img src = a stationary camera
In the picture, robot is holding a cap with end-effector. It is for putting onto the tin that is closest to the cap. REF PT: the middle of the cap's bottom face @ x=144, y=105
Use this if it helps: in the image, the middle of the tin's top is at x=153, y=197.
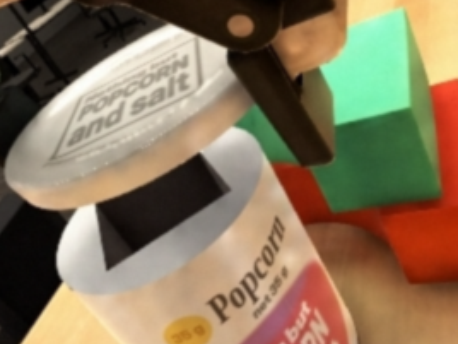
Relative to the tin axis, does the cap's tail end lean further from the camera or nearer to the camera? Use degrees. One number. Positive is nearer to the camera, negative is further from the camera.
1
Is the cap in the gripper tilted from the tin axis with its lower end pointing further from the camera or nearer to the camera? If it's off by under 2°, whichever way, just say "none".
none
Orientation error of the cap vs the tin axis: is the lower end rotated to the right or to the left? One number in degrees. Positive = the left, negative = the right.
1
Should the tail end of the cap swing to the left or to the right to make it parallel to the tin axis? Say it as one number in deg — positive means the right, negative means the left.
-1
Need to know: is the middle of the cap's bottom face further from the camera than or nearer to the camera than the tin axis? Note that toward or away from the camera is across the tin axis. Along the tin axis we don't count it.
Nearer
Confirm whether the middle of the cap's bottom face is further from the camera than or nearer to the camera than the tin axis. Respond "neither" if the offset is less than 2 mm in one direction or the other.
Nearer
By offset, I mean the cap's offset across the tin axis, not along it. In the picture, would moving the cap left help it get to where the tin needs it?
Yes
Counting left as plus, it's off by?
-13.0 mm
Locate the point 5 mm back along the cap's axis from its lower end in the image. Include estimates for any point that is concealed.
x=135, y=90
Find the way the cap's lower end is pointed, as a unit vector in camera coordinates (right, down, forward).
[0.48, 0.76, 0.44]
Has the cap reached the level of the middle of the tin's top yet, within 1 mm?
No
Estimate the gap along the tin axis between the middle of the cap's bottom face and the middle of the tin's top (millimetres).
31.0 mm
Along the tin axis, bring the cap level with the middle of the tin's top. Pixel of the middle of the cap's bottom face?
x=199, y=189
